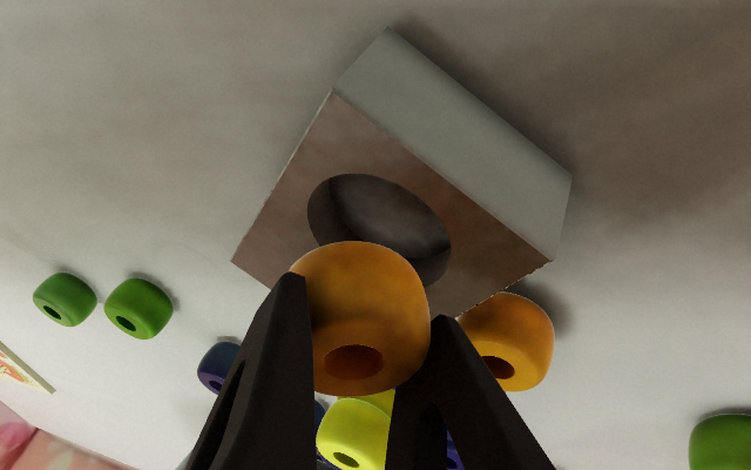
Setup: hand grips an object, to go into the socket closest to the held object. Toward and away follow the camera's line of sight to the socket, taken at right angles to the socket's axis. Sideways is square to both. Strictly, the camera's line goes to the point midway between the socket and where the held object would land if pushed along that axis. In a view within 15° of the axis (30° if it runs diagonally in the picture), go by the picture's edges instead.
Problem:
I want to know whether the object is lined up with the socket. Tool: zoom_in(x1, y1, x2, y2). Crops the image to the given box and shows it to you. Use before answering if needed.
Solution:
zoom_in(170, 10, 510, 350)
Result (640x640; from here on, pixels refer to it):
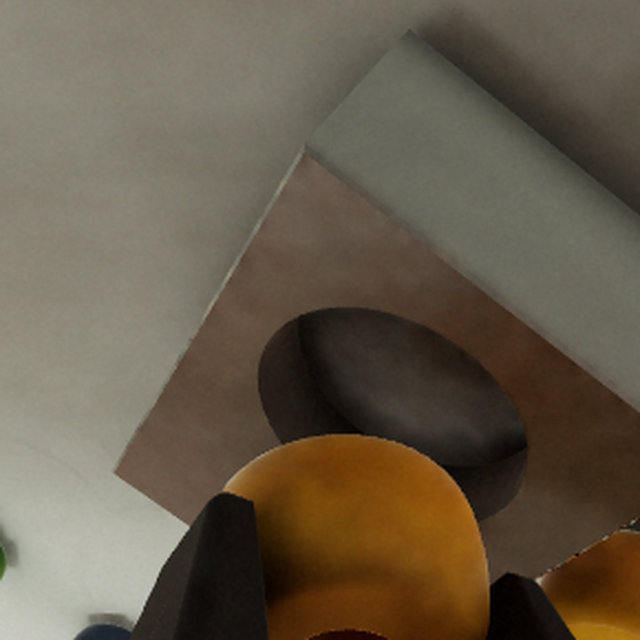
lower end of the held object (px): (340, 513)
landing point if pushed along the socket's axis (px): (389, 425)
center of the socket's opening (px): (387, 426)

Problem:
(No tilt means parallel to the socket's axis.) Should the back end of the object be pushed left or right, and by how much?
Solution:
Left, 23°

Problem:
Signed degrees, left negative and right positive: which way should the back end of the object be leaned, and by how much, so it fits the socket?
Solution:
-23°
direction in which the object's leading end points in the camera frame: [-0.06, -0.68, 0.73]
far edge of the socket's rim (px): (346, 500)
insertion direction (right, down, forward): [0.38, -0.66, 0.65]

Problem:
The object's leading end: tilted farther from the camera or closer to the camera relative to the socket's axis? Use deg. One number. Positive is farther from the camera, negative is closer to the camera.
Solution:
12

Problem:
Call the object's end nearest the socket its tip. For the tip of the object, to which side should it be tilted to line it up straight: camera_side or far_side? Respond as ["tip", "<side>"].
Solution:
["tip", "camera_side"]
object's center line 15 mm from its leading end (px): (344, 632)
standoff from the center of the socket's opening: 14.0 mm
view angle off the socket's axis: 50°

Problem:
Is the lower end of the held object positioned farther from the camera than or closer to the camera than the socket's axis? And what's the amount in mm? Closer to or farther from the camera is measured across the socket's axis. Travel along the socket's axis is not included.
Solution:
closer, 0.4 mm
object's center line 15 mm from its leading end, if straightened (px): (276, 626)
